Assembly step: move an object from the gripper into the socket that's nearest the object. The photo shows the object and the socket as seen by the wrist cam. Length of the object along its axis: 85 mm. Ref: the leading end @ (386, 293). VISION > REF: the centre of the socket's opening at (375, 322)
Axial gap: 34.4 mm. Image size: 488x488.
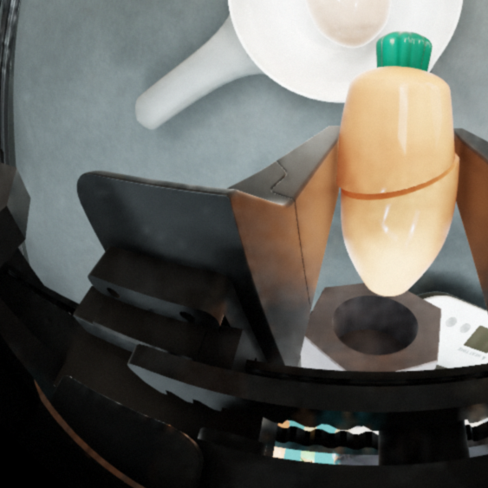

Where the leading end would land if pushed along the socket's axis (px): (376, 352)
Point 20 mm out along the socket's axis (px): (380, 290)
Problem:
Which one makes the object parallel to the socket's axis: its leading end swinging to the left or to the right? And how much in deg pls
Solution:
2° left
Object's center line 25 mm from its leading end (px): (393, 225)
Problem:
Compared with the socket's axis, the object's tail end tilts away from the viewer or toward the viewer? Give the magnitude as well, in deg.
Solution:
12° away
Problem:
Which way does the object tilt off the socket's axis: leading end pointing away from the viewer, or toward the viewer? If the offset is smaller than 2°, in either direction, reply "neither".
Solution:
Toward
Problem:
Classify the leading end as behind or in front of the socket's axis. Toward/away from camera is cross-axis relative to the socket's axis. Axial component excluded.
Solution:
In front
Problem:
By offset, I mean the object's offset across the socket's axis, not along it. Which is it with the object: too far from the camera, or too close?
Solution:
Too close to the camera, 17.2 mm.
